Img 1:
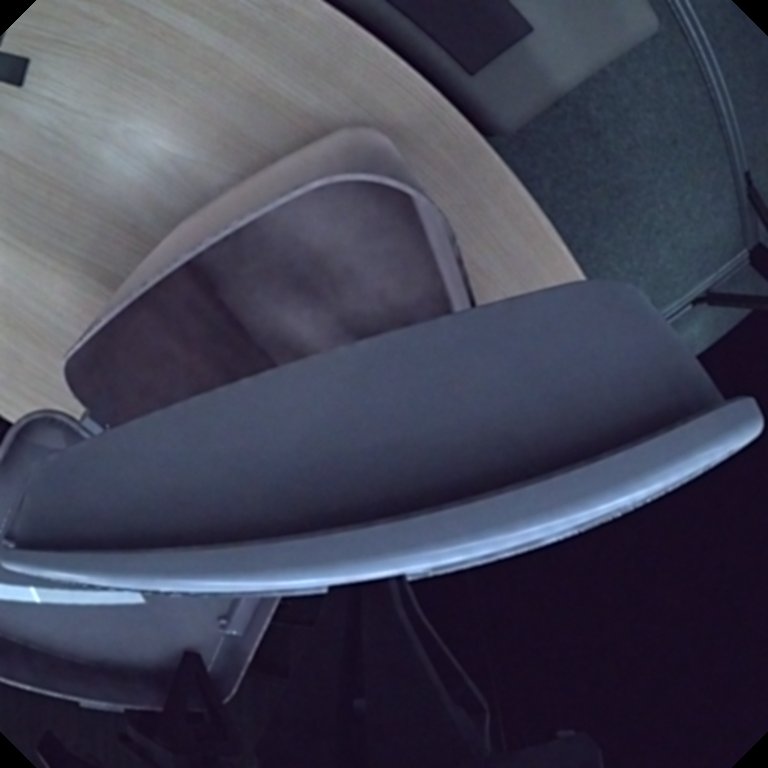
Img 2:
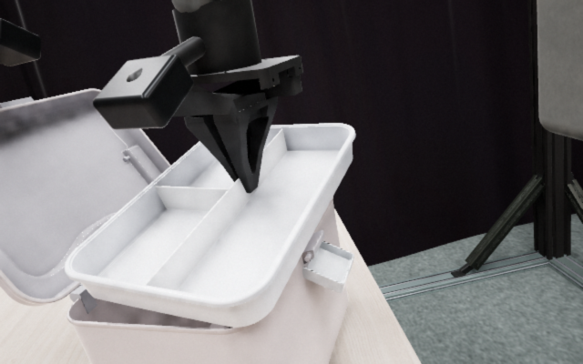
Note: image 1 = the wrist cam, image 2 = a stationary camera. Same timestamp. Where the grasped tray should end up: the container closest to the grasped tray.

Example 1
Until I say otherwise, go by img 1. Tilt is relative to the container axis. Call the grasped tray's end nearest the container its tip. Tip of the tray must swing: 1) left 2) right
2
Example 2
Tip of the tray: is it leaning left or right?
Left.
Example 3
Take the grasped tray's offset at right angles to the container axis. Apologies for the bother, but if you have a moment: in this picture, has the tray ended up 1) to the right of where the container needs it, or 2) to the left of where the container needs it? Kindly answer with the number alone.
1
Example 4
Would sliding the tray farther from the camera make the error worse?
No
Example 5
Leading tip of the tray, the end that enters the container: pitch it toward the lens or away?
Away
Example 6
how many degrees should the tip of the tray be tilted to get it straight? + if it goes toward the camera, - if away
-8.9°
